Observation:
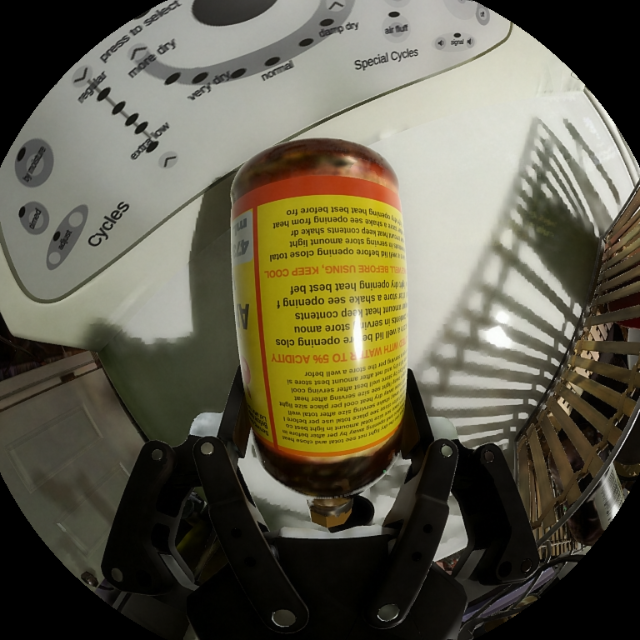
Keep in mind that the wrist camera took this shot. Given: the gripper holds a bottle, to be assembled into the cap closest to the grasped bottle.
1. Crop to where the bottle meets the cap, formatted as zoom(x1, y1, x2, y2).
zoom(240, 410, 420, 590)
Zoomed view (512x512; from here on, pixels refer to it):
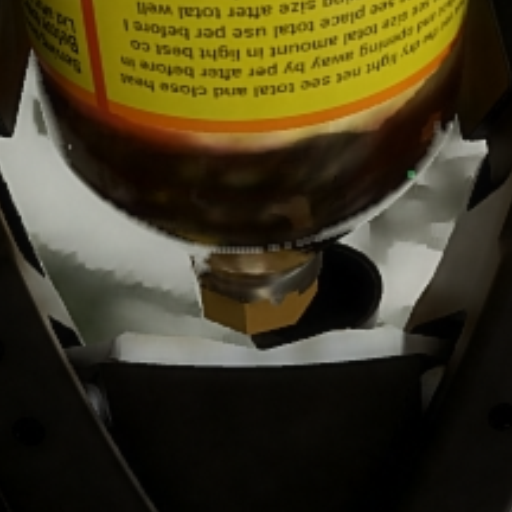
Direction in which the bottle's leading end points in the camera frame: [0.05, 0.99, 0.13]
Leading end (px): [254, 289]
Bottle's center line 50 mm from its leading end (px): [244, 118]
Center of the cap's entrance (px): [313, 288]
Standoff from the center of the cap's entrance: 6.8 mm
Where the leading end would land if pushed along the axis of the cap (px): [256, 306]

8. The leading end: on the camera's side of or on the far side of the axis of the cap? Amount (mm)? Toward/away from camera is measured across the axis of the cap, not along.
Camera's side, 4.6 mm

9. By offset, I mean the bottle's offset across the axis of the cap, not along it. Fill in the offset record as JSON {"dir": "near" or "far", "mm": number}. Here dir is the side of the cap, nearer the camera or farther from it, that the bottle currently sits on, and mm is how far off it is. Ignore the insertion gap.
{"dir": "near", "mm": 4.6}

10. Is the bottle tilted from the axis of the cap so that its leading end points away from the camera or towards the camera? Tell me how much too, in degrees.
Towards, 0.9°
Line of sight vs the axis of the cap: 36.6°

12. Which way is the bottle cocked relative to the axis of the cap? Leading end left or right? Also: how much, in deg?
Left, 0.8°
